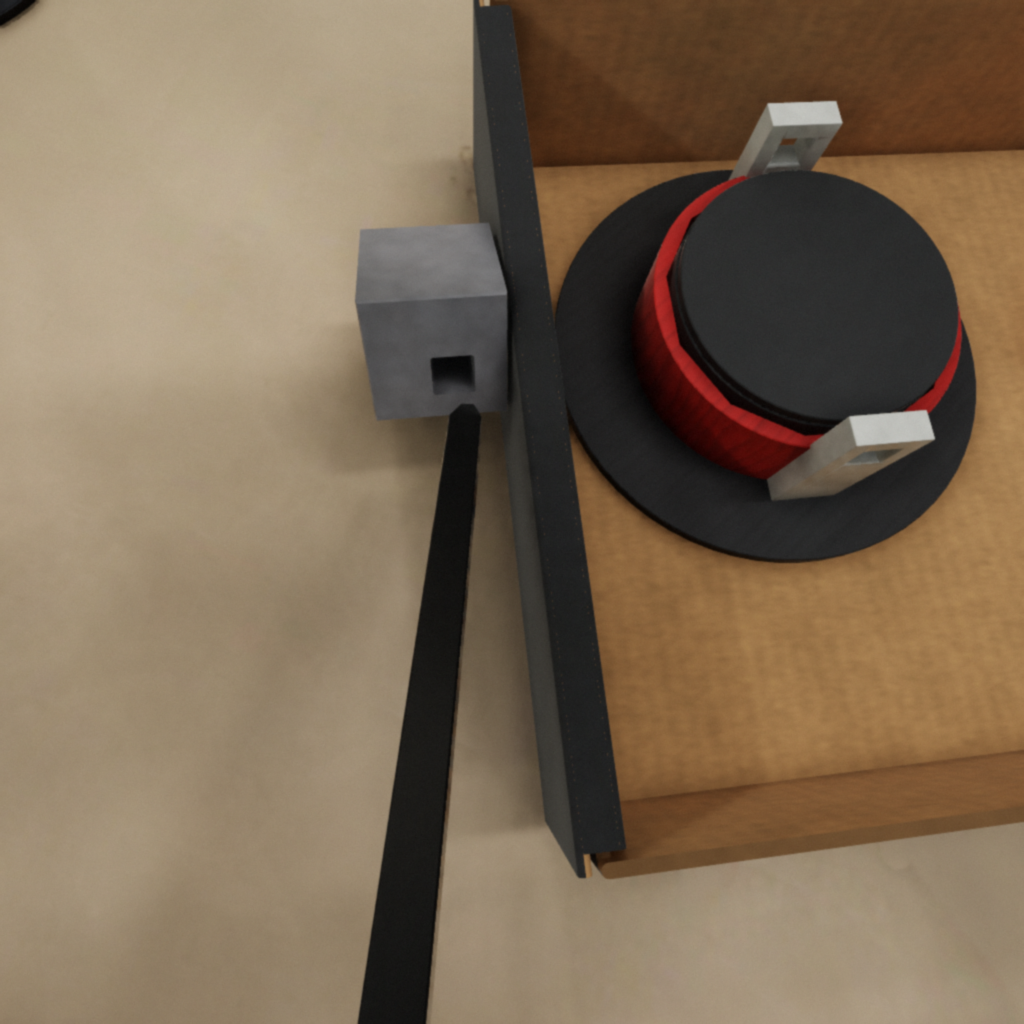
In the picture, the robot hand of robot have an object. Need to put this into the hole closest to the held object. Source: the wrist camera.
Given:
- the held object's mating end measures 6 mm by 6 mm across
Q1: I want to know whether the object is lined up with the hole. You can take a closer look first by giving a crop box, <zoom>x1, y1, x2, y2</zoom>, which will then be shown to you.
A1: <zoom>350, 260, 580, 490</zoom>
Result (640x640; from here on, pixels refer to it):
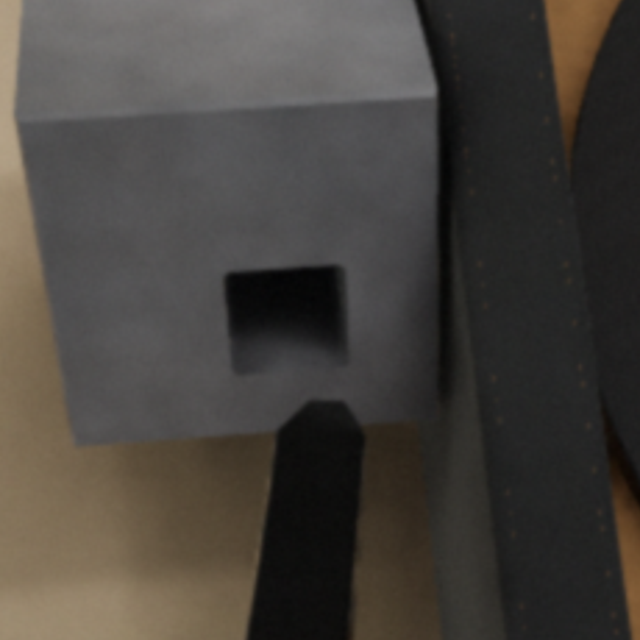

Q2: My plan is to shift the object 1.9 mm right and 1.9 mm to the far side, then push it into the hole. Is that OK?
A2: Not yet. That move goes the wrong way. Swing the object's tail end 8° right and 2° to the far side, pivoting on its leading end. Shift the object 1.9 mm left and 1.9 mm to the far side. Then guide it straight in.

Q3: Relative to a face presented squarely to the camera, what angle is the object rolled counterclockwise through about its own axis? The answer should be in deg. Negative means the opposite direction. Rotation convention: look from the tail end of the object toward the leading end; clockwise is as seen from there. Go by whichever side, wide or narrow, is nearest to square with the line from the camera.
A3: +6
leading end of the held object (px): [327, 415]
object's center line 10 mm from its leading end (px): [316, 501]
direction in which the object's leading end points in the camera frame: [0.02, -0.68, 0.73]
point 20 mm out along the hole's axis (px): [307, 481]
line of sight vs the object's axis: 35°
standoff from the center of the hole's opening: 15.3 mm
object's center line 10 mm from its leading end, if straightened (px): [339, 504]
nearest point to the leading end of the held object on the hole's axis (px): [302, 440]
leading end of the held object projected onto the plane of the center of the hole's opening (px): [310, 297]
